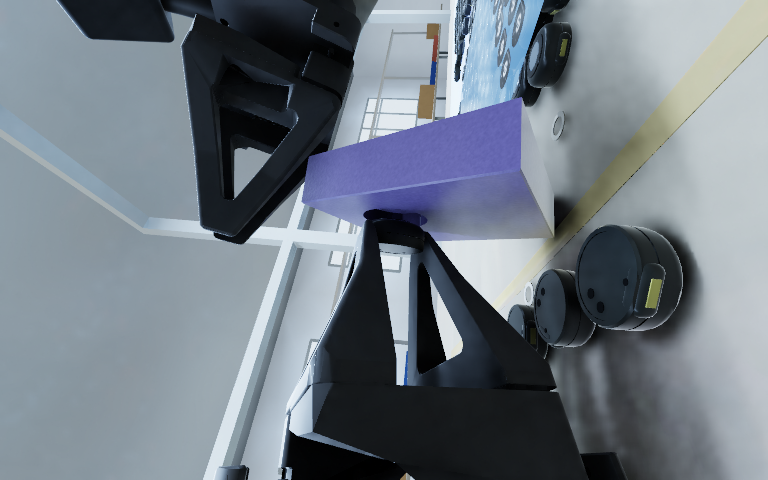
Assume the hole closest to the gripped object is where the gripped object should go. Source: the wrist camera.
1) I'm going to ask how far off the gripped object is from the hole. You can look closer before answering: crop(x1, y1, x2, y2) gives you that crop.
crop(350, 160, 480, 290)
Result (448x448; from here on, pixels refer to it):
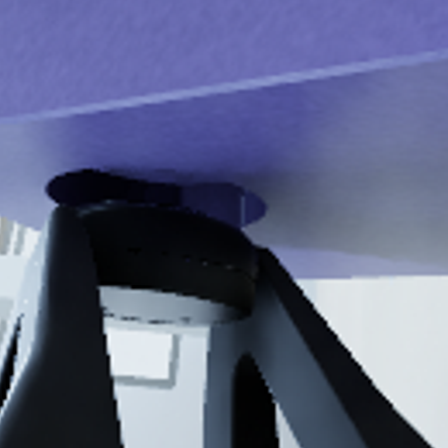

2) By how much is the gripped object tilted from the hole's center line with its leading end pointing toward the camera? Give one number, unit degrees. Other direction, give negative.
1
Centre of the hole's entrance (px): (156, 202)
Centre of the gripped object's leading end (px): (153, 218)
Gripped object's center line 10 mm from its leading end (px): (145, 289)
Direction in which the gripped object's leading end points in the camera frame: [0.12, -0.98, 0.18]
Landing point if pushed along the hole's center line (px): (155, 203)
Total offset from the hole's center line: 0.3 mm
